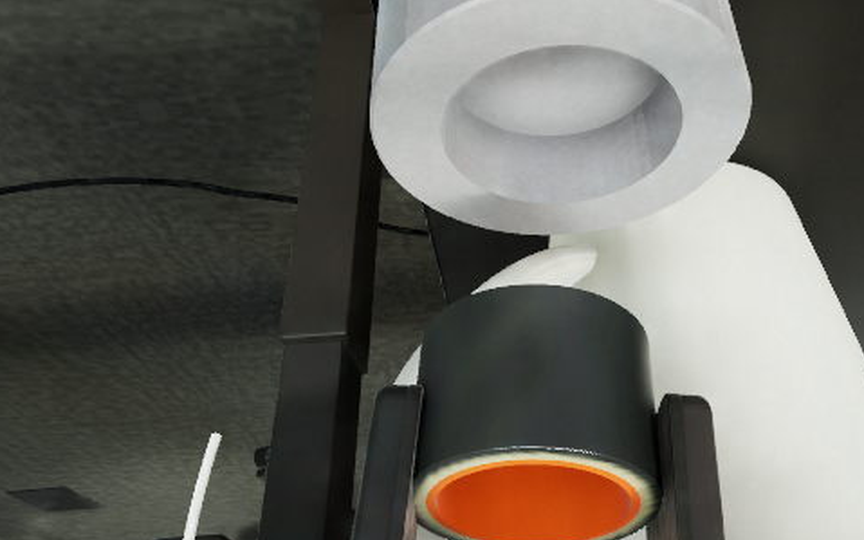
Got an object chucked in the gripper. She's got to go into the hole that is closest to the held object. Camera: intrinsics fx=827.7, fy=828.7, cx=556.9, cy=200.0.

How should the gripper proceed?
Tilt the object's rear end 3° to the right and 7° further from the camera, pivoting on its leading end. Move the object 6.5 mm to the right and 23.1 mm nearer to the camera. Then push it straight in.
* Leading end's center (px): (535, 350)
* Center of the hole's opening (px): (562, 133)
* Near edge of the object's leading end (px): (529, 282)
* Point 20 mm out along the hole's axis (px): (572, 243)
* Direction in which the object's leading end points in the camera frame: [-0.01, -0.74, 0.67]
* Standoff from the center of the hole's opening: 24.9 mm
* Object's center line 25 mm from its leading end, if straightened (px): (544, 513)
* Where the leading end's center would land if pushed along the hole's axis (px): (528, 220)
